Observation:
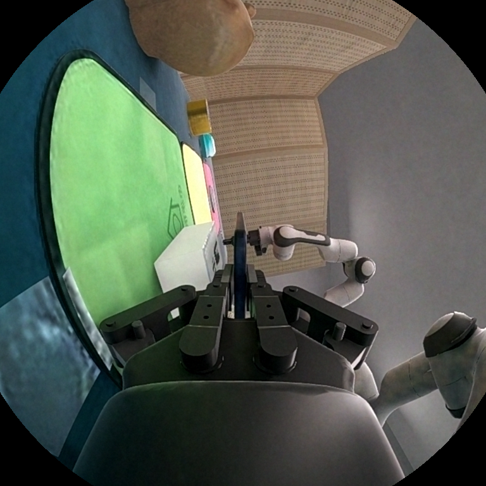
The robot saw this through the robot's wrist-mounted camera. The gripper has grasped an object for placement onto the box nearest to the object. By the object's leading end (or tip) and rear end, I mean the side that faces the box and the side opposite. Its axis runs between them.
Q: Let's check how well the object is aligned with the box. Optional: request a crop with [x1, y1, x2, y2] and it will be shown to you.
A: [130, 170, 330, 370]
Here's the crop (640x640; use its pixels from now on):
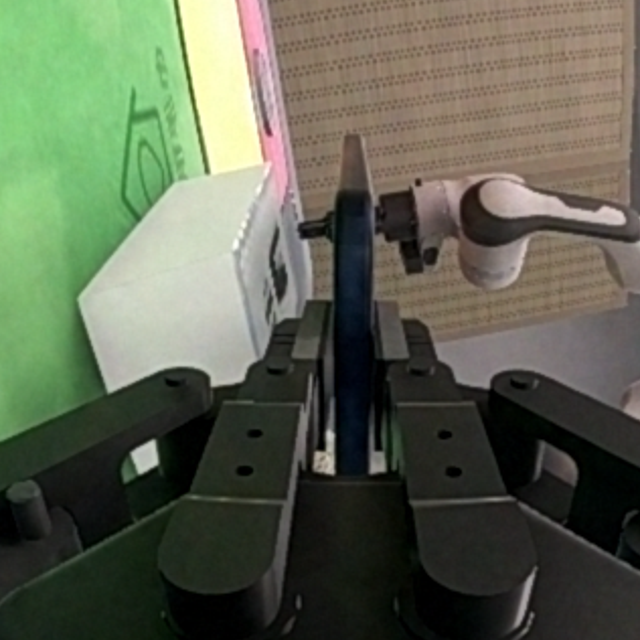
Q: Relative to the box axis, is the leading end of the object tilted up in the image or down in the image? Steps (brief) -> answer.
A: Leading end at (339, 269)
10 mm back along its center line: (367, 270)
If it were straight, that would be at (367, 265)
The difference has a component of 4.7 px down in the image
At about 2.81 px/mm, that's 4.7 / 2.81 = 1.7 mm
Its rear end leans asin(1.7 / 10) = 10° that way, so its leading end points up in the image
=> up
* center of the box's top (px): (276, 280)
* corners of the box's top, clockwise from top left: (272, 160), (297, 297), (286, 466), (234, 246)
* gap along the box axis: 22.5 mm
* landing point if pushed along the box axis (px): (277, 279)
